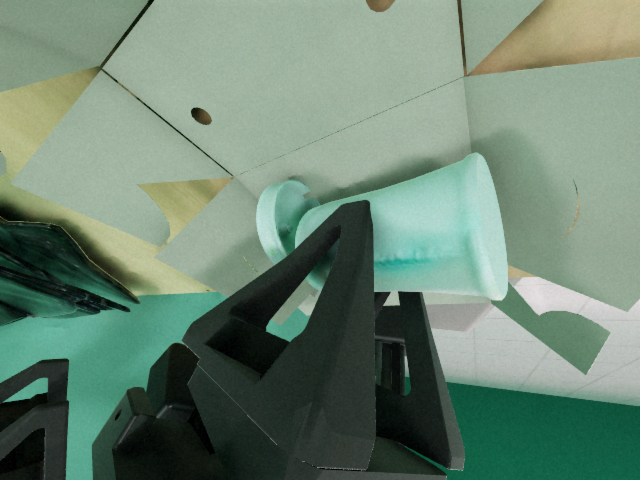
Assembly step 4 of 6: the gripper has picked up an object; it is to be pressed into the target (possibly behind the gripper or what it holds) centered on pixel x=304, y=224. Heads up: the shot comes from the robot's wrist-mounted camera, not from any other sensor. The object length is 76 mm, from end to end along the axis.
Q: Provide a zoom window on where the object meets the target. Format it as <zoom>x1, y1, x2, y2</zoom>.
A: <zoom>180, 50, 570, 440</zoom>
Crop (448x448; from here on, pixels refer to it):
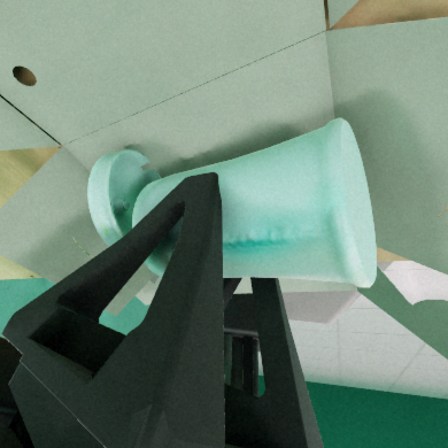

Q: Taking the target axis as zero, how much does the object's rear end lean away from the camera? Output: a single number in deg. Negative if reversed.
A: -12
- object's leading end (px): (168,228)
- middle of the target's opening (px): (142,200)
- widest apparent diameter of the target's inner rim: 100 px
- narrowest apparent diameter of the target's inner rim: 54 px
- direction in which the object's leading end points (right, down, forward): [-0.73, 0.13, 0.67]
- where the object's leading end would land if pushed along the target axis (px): (151,230)
